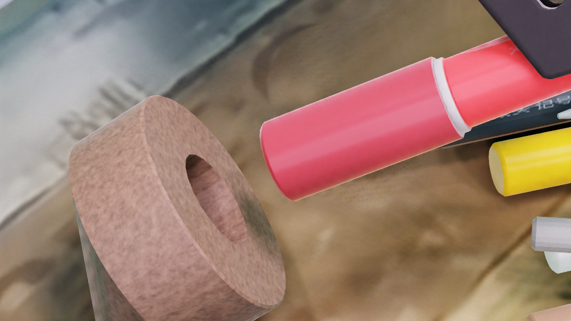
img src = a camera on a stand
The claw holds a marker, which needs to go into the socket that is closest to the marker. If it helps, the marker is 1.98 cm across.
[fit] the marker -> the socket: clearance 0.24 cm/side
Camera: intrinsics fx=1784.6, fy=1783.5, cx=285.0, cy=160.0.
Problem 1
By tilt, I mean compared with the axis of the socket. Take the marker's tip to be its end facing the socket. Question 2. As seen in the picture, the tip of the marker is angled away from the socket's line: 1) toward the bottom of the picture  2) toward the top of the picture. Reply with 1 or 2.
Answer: 2

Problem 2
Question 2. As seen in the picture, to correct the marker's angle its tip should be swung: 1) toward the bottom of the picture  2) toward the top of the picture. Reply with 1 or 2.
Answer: 1
